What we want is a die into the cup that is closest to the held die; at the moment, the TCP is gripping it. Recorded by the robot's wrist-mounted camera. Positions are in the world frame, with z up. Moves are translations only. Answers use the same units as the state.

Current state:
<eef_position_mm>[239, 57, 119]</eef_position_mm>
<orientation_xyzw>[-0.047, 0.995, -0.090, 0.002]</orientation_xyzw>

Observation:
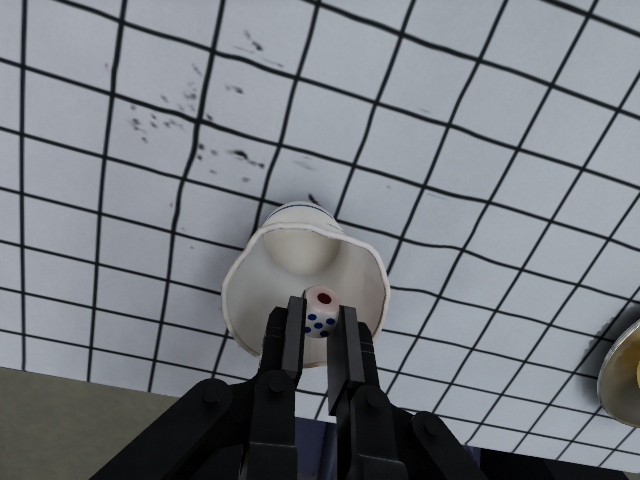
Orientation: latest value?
[-0.047, 0.995, -0.090, 0.002]
